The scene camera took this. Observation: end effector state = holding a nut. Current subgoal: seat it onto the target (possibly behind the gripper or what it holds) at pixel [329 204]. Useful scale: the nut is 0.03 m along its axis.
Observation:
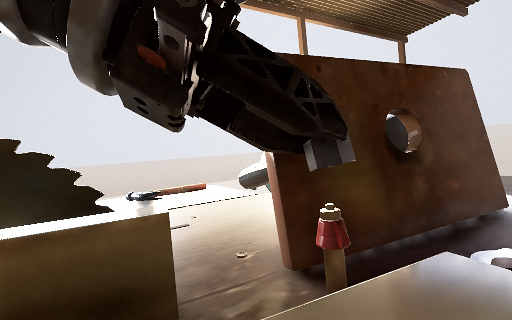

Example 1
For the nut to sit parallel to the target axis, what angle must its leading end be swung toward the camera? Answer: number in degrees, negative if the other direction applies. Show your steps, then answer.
If it were straight, the nut would be seen about 86° from end-on
It's seen about 91° from end-on
Its rear end leans 91 - 86 = 5° away from the camera, so its leading end points toward the camera
=> -5
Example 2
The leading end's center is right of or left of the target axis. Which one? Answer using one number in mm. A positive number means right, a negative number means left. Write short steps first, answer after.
Leading end at [332, 166], target at [329, 204]
Gap along the axis ≈ 20.9 mm
Pushed straight on, it lands at [335, 204]
Its miss has a component of 6.1 px right
Scale that way ≈ 1.9 px/mm
Offset = 6.1 / 1.9 = 3.2 mm
=> +3.2
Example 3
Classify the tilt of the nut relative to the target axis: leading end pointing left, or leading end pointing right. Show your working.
Leading end at [332, 166]
10 mm back along its center line: [327, 148]
If it were straight, that would be at [330, 148]
The difference has a component of 3.2 px left
At about 1.91 px/mm, that's 3.2 / 1.91 = 1.7 mm
Its rear end leans asin(1.7 / 10) = 10° that way, so its leading end points right
=> Right
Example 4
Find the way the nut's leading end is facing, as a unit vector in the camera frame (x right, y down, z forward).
[0.23, 0.97, -0.12]
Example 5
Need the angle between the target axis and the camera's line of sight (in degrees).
78
